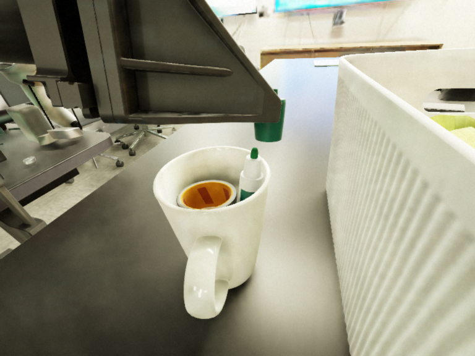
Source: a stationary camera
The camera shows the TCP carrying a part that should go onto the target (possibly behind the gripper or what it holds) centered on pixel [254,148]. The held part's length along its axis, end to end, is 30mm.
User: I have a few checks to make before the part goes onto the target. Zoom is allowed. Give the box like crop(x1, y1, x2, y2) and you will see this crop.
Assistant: crop(220, 90, 320, 190)
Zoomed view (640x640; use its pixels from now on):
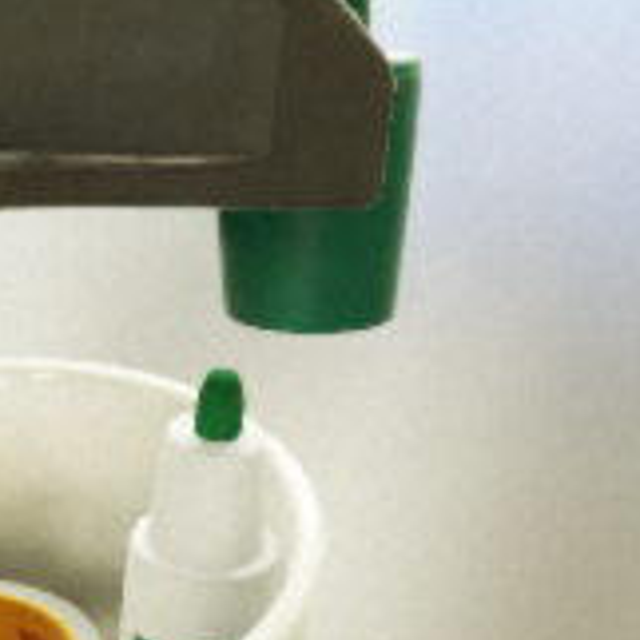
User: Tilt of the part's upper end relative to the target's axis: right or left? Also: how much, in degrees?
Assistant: Right, 1°
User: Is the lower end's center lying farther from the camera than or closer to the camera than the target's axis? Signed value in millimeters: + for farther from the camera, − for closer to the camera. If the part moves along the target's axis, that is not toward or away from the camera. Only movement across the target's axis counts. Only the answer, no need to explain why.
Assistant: -2
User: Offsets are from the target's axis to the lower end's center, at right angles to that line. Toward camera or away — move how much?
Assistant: 2 mm away from the camera.
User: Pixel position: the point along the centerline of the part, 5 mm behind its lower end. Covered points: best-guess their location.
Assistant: (310, 264)
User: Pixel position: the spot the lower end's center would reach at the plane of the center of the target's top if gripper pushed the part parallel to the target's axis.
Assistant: (306, 379)
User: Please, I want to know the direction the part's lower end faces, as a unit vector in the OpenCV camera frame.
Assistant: [0.01, 0.91, 0.41]
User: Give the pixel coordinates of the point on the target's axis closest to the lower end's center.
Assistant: (221, 309)
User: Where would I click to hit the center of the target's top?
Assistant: (222, 372)
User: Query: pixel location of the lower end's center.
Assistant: (308, 314)
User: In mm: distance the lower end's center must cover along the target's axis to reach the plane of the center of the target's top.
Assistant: 7 mm
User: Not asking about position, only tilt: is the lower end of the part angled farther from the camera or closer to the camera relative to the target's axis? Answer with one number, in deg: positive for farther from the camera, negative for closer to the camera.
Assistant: -11
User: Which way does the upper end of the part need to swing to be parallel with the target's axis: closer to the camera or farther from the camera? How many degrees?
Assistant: Closer, 11°
